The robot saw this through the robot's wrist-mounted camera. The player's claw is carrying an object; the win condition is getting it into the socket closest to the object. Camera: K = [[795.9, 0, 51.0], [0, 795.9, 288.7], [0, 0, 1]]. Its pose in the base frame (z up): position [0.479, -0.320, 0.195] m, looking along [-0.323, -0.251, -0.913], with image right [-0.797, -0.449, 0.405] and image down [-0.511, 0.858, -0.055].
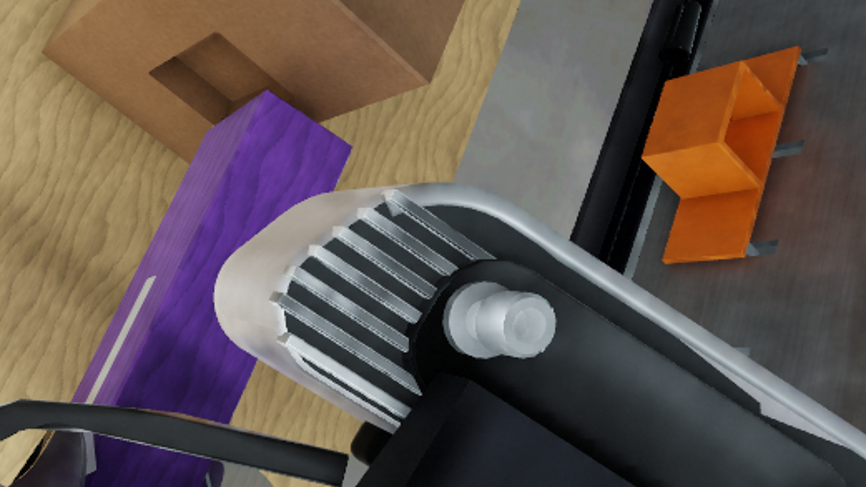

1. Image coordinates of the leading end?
[276, 137]
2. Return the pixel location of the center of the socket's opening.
[217, 84]
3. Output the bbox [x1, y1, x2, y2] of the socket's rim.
[147, 30, 296, 129]
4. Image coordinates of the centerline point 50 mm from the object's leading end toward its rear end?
[201, 294]
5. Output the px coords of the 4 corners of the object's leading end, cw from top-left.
[206, 130], [267, 87], [355, 146], [283, 180]
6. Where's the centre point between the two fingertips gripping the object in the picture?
[124, 448]
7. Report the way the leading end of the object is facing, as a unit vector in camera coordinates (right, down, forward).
[0.46, -0.86, 0.24]
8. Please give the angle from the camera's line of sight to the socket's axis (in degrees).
58 degrees
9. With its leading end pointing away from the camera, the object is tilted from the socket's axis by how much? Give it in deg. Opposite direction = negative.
-1
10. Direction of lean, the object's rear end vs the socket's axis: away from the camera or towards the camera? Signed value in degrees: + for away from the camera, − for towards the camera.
1
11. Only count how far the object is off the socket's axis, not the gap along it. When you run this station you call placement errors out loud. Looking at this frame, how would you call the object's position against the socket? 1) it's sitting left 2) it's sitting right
2
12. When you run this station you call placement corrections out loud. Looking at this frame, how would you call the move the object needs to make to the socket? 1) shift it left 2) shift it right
1
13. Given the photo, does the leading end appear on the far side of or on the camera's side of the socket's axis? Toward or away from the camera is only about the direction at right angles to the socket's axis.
Camera's side
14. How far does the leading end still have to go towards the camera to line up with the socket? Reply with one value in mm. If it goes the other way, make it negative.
-5.9
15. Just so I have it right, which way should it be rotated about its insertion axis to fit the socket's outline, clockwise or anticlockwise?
Clockwise
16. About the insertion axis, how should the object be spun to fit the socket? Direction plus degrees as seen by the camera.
CW 9°
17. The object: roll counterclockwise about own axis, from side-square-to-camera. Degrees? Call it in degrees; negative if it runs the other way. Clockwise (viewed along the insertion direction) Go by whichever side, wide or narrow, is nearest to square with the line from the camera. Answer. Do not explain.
-20
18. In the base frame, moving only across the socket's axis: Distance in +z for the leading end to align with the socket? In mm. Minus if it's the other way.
-14.8
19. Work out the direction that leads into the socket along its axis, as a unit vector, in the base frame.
[0.00, -1.00, 0.00]
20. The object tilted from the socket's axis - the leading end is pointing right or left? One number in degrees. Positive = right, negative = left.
0
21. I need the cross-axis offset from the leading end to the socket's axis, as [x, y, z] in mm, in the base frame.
[16.2, 0.0, -14.8]
